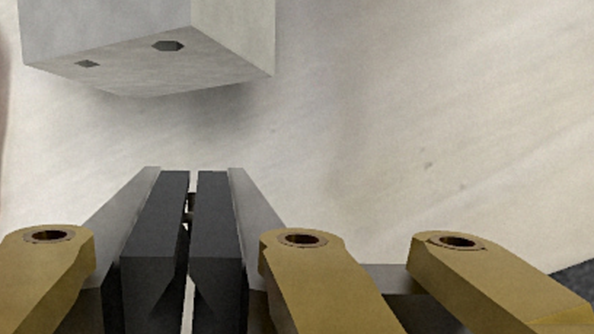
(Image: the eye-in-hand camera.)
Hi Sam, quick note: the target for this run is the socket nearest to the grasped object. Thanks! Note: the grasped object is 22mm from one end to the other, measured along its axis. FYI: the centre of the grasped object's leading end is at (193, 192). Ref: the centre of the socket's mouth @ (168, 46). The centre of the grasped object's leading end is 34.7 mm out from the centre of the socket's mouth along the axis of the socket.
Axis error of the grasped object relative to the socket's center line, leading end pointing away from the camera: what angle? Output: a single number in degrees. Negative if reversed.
2

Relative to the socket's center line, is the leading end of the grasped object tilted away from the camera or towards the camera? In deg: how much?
away, 2°

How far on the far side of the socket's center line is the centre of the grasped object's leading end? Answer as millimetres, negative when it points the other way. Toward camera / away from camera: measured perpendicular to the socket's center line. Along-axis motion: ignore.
2

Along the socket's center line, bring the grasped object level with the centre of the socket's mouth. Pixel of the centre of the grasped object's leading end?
(190, 49)
